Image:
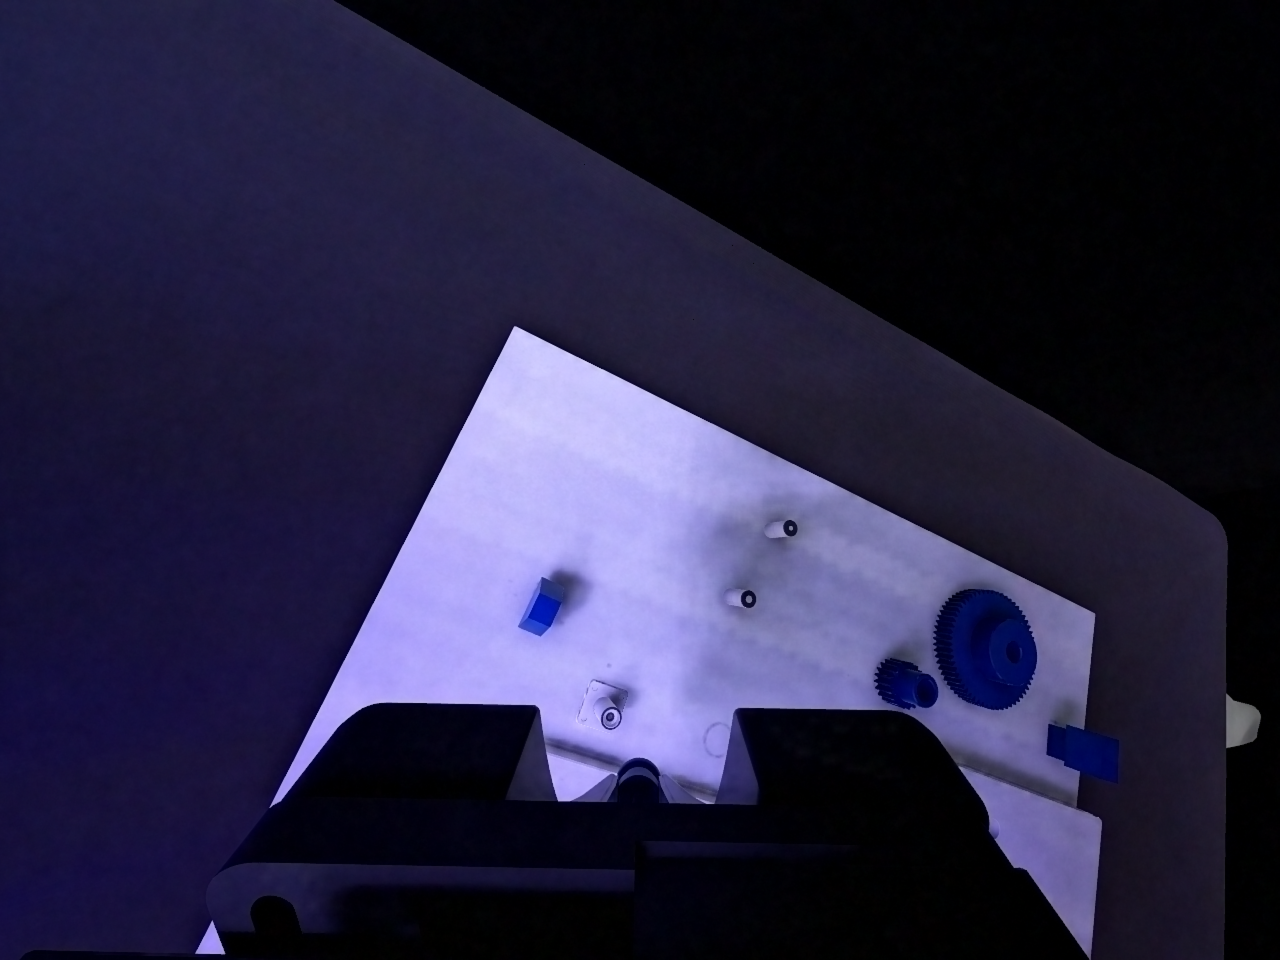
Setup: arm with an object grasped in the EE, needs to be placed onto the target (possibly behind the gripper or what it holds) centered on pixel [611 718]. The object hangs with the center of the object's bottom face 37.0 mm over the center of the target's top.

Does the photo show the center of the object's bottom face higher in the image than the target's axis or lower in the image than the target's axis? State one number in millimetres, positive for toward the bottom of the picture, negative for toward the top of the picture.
8.1
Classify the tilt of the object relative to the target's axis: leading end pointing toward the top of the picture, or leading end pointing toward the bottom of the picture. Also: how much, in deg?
4° down
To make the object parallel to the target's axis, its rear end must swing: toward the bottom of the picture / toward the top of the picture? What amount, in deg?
4° down
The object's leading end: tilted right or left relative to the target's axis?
right
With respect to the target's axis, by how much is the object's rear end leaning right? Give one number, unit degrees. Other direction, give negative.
-17
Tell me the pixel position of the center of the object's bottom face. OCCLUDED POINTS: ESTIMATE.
[638, 782]
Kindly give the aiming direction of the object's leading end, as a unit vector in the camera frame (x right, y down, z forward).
[-0.01, 0.24, 0.97]
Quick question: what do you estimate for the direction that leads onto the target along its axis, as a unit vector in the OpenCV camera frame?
[-0.29, 0.16, 0.94]
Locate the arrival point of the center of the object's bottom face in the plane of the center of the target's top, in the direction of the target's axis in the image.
[611, 740]
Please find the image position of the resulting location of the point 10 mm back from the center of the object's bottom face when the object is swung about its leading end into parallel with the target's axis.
[648, 797]
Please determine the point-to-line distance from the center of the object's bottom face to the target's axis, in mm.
8.1
